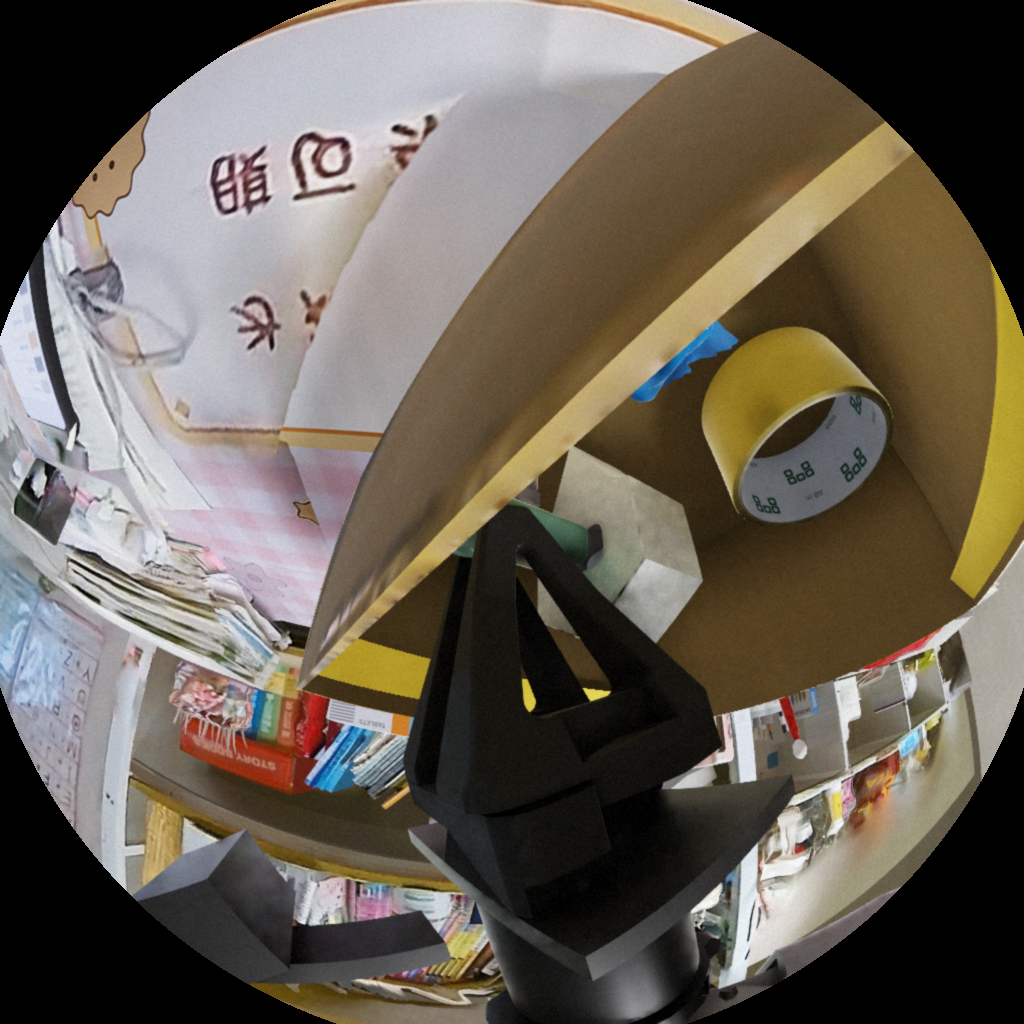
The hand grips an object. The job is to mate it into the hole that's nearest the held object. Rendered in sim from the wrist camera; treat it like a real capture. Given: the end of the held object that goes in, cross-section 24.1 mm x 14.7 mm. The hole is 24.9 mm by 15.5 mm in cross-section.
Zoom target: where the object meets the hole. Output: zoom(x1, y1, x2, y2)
zoom(540, 510, 640, 610)
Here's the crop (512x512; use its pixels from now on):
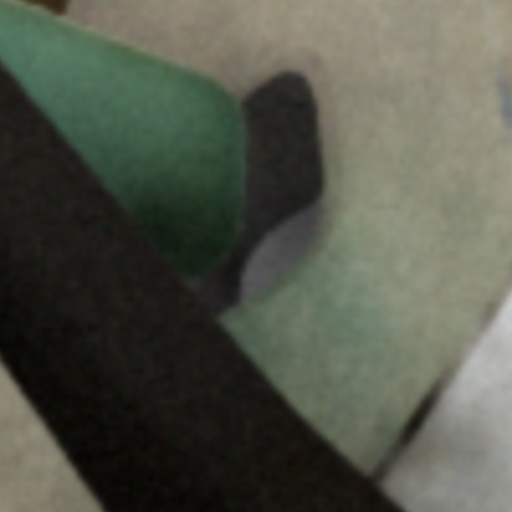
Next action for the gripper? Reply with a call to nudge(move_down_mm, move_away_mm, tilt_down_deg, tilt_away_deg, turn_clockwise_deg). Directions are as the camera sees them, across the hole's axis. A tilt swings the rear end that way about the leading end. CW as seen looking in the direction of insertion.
nudge(-0.8, -1.6, 0, 0, -13)
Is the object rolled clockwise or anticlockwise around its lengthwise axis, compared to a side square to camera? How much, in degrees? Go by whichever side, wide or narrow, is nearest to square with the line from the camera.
Anticlockwise, 25°
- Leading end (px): (168, 222)
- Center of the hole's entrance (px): (205, 224)
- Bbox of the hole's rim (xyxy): [101, 72, 324, 367]
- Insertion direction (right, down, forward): [0.87, 0.33, 0.37]
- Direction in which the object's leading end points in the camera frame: [0.87, 0.32, 0.37]
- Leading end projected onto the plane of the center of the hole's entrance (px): (189, 230)
